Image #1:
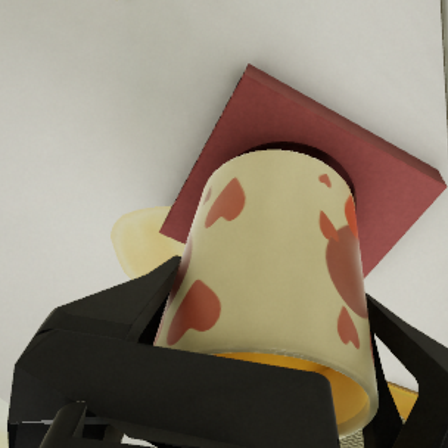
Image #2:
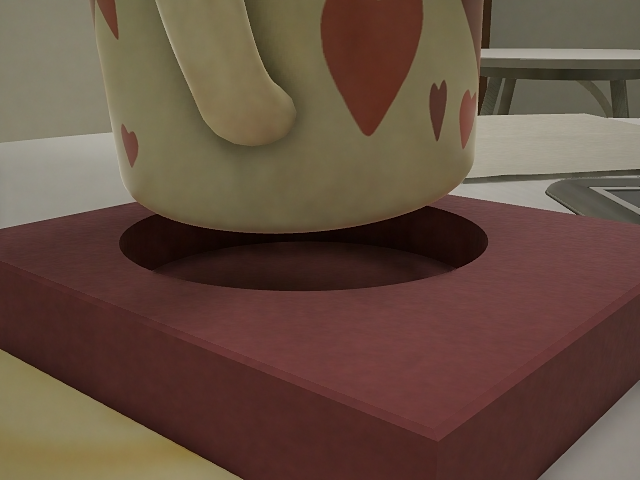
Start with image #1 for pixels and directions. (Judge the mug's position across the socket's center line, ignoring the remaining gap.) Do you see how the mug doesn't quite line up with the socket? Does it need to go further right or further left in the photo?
It needs to go further right.
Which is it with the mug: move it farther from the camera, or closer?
Move it farther from the camera, 8.2 mm.
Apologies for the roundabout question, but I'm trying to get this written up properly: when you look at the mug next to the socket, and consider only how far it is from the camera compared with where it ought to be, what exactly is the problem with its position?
It's too close to the camera
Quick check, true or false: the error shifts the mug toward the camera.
True
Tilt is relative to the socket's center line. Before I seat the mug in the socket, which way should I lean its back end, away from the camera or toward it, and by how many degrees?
Toward the camera, by 10 degrees.
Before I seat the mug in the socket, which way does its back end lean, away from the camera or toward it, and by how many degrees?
Away from the camera, by 10 degrees.
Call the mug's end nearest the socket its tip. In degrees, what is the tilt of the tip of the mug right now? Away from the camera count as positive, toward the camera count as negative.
-10°
